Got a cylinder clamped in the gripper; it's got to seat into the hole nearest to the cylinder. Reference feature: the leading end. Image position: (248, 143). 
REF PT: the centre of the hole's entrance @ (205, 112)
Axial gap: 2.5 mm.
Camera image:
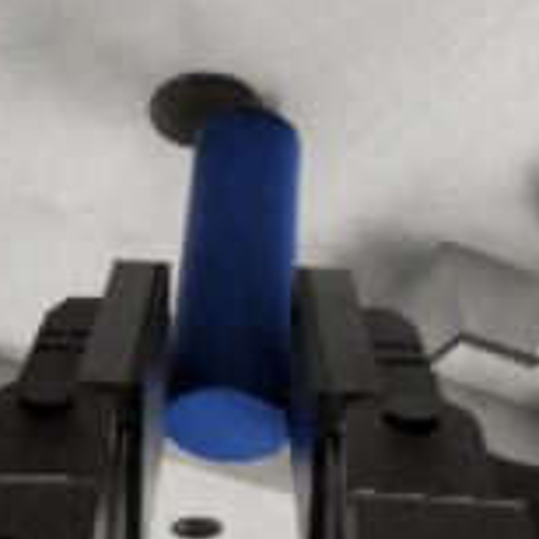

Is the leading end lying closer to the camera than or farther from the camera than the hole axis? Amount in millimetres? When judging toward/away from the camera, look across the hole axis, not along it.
4 mm farther
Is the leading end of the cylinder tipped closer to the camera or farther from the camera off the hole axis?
Farther
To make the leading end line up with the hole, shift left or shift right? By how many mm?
6 mm left
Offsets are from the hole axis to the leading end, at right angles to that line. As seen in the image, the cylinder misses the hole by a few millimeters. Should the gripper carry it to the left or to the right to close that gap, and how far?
To the left, 6 mm
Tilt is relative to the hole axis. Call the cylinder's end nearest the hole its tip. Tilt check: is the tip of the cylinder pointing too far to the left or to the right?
right
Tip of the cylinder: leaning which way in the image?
Right
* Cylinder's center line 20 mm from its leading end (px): (239, 244)
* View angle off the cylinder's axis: 45 deg
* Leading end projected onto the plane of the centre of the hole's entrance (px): (247, 131)
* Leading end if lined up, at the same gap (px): (205, 124)
